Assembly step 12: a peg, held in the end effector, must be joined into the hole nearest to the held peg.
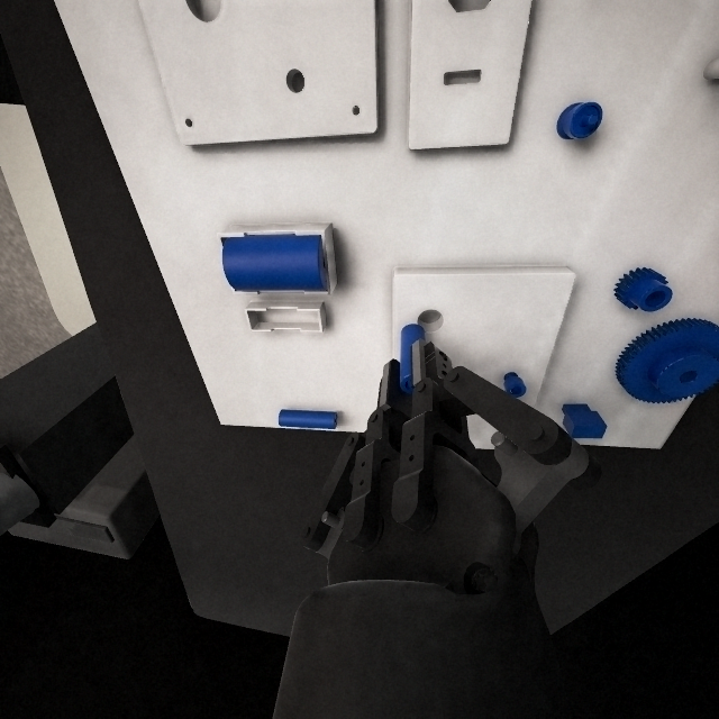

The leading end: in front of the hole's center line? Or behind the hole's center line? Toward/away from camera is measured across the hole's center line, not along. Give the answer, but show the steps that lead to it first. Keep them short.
Leading end at (412, 333), hole at (430, 321)
Gap along the axis ≈ 2.8 mm
Pushed straight in, it lands at (412, 331)
Its miss has a component of 8.6 px away from the viewer
Scale that way ≈ 1.33 px/mm
Offset = 8.6 / 1.33 = 6.5 mm
=> behind
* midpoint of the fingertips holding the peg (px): (413, 367)
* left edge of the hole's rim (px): (417, 322)
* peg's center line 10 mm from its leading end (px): (413, 342)
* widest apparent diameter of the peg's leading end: 25 px
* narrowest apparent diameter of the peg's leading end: 20 px
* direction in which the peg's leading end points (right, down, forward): [0.10, -0.65, 0.75]
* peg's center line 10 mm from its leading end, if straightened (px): (412, 341)
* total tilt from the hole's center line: 7 degrees
